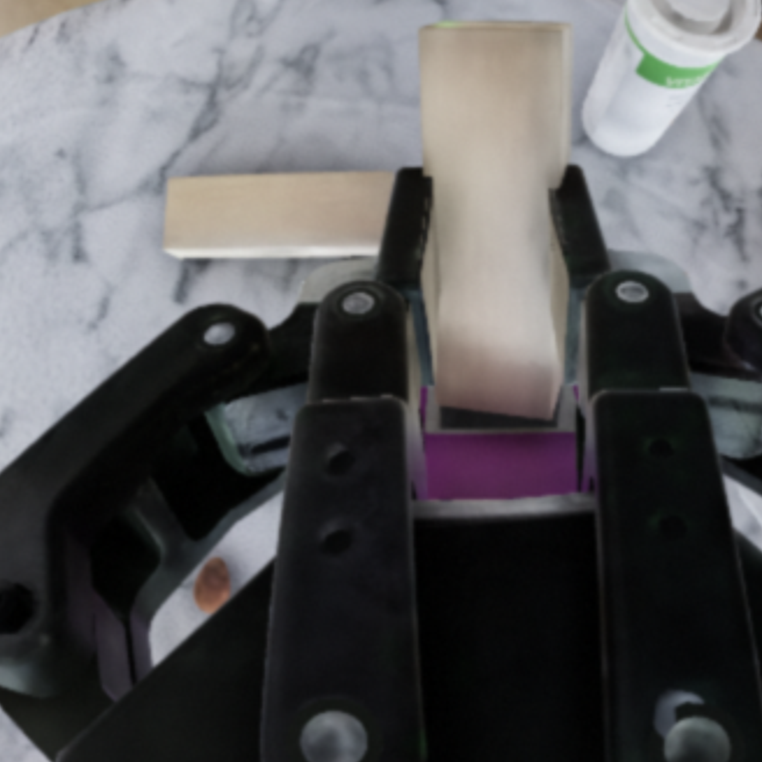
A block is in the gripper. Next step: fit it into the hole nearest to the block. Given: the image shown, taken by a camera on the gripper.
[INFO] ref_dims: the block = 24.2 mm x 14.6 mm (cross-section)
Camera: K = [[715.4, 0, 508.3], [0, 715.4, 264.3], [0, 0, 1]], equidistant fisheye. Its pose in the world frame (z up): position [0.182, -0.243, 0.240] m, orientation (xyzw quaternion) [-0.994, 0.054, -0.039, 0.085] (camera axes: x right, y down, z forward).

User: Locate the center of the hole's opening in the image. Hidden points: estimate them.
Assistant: (502, 405)
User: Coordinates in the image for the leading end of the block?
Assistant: (500, 393)
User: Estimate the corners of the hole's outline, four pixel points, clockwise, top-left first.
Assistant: (438, 384), (561, 384), (572, 427), (436, 429)
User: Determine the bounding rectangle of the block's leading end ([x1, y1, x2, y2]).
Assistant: [434, 368, 562, 421]
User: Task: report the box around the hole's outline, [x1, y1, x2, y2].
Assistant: [436, 384, 572, 429]
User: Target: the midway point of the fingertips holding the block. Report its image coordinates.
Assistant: (489, 209)
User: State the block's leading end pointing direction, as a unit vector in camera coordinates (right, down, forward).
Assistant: [0.00, 0.91, 0.41]
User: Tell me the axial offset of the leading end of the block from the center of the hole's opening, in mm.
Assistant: 5.2 mm
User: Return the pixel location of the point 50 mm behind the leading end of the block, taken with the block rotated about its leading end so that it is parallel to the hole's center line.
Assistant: (506, 157)
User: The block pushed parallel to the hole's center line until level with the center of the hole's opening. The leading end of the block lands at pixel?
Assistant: (499, 414)
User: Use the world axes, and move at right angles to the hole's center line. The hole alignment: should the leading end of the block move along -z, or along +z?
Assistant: -z
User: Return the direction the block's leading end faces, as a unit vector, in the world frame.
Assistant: [-0.06, -0.82, -0.56]
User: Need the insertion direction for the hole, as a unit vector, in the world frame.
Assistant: [-0.09, -0.86, -0.50]
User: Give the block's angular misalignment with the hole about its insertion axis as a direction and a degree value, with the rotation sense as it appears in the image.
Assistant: clockwise 16 deg
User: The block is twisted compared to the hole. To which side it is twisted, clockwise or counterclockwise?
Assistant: Clockwise
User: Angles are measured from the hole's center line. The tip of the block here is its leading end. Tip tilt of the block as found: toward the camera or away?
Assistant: As found, the tip is tilted 4° away from the camera.
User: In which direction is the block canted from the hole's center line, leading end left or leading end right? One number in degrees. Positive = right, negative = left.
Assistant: +1
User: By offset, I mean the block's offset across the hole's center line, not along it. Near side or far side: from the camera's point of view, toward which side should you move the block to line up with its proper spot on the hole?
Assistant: Far side
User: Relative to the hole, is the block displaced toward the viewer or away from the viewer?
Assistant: Toward the viewer
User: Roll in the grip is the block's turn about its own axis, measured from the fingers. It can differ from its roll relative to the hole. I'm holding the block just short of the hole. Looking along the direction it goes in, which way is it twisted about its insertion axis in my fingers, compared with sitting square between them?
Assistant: Clockwise
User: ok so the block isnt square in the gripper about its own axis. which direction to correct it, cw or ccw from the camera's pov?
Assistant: ccw
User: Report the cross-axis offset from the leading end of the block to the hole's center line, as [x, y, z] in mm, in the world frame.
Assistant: [1.0, 1.7, -3.2]
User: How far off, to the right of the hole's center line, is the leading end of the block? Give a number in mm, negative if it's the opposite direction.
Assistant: -0.6
